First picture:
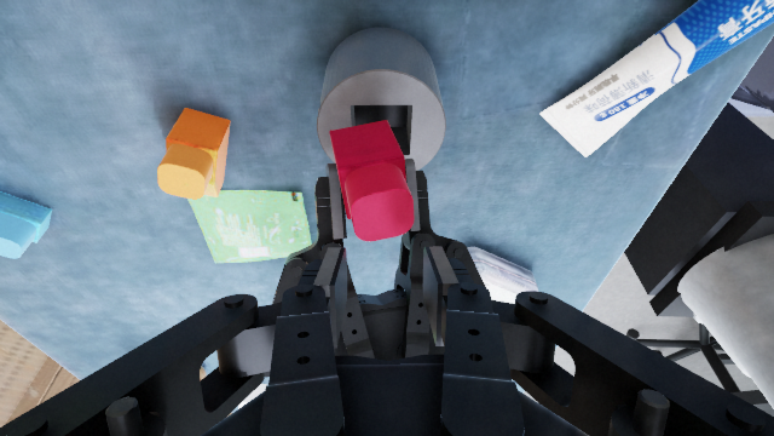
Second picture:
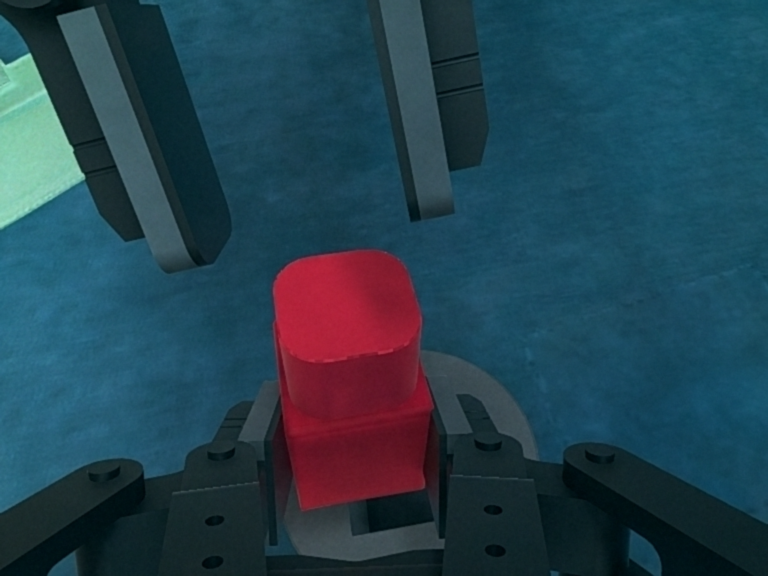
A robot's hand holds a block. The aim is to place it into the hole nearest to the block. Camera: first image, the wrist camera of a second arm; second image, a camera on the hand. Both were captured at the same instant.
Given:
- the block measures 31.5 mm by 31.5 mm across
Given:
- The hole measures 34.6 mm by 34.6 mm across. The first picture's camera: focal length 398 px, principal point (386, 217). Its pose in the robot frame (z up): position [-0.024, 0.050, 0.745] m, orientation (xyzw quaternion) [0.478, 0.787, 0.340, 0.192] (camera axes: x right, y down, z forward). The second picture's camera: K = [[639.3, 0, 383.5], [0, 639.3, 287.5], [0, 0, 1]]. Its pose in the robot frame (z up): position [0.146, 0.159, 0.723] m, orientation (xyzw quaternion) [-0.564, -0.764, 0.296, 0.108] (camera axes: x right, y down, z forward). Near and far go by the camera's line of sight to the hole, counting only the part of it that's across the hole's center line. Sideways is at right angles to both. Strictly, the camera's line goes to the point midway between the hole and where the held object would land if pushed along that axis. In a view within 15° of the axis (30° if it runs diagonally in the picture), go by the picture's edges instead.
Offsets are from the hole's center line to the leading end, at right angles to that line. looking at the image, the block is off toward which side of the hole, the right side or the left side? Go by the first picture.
the left side
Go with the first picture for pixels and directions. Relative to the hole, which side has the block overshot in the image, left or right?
Left
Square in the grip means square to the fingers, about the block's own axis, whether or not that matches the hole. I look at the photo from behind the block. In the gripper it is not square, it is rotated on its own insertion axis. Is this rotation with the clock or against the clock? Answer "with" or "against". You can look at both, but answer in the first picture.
against
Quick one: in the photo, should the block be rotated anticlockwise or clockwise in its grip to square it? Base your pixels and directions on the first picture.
It should be rotated clockwise in its grip.
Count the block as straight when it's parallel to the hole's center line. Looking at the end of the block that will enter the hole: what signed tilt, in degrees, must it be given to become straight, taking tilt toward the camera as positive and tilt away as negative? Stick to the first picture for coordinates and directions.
6°
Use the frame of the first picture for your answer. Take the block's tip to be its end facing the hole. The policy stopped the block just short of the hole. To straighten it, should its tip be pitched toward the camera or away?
Its tip should be pitched toward the camera.
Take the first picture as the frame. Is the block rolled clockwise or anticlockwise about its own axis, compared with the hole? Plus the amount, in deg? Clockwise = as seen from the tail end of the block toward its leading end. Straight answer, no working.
4° anticlockwise
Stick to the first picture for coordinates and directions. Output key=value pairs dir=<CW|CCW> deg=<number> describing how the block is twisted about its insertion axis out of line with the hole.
dir=CCW deg=4
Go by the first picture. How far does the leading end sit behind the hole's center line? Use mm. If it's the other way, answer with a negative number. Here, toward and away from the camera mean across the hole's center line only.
-0.3
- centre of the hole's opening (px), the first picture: (381, 131)
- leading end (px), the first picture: (362, 150)
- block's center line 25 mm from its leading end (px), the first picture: (370, 175)
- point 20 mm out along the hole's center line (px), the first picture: (382, 152)
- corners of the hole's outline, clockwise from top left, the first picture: (350, 105), (412, 104), (409, 155), (353, 155)
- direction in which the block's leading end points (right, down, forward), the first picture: [-0.21, -0.63, 0.74]
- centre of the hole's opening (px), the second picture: (404, 463)
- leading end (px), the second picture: (353, 444)
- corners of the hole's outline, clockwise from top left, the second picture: (340, 419), (452, 398), (477, 513), (351, 536)
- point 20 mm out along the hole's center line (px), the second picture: (393, 436)
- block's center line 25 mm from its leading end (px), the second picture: (350, 392)
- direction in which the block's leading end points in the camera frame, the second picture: [-0.01, 0.67, 0.74]
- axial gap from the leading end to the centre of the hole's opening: 18.7 mm
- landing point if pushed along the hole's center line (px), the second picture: (367, 469)
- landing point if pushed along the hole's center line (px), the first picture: (362, 131)
